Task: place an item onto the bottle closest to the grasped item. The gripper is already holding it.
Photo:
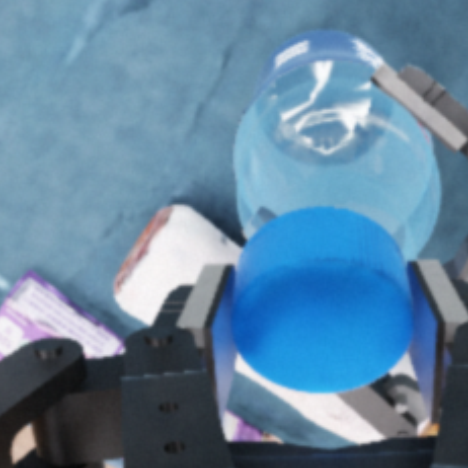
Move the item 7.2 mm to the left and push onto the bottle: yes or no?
No. That move goes the wrong way. Swing the item's rear end 9 degrees toward the viewer, pivoting on its leading end. Shift the item 7.2 mm to the right. Then push it straight on.
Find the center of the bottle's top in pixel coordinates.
(349, 266)
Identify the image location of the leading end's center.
(321, 278)
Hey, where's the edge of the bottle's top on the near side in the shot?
(343, 203)
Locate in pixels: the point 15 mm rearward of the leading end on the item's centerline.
(322, 319)
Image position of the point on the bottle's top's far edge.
(355, 323)
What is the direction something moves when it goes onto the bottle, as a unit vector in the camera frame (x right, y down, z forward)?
[-0.05, -0.33, 0.94]
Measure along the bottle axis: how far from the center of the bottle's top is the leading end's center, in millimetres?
5.6 mm
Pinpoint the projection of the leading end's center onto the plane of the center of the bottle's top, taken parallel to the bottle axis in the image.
(320, 267)
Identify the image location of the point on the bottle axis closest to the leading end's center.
(351, 277)
